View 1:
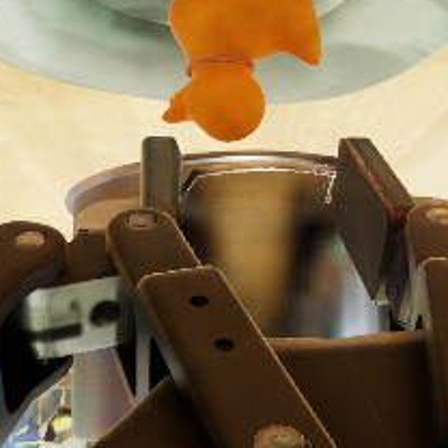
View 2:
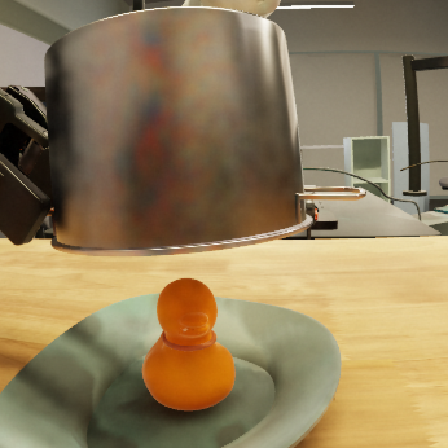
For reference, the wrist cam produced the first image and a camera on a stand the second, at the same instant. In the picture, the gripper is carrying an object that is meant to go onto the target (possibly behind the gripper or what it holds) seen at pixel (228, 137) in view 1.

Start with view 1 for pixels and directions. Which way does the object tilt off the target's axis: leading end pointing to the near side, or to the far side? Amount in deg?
3° to the far side

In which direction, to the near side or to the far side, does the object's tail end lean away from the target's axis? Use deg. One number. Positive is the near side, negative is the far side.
+3

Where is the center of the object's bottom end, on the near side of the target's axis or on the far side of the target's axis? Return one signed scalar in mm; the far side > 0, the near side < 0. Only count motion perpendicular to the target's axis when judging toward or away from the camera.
-0.5

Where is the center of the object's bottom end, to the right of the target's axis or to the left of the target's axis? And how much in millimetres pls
0.3 mm left
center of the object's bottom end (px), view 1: [227, 201]
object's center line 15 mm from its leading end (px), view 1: [229, 251]
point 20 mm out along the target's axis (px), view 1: [228, 201]
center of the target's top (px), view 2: [185, 282]
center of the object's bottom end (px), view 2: [181, 231]
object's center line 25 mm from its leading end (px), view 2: [175, 164]
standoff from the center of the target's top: 19.9 mm
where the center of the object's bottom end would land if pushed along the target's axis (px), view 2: [183, 282]
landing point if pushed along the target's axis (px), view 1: [227, 136]
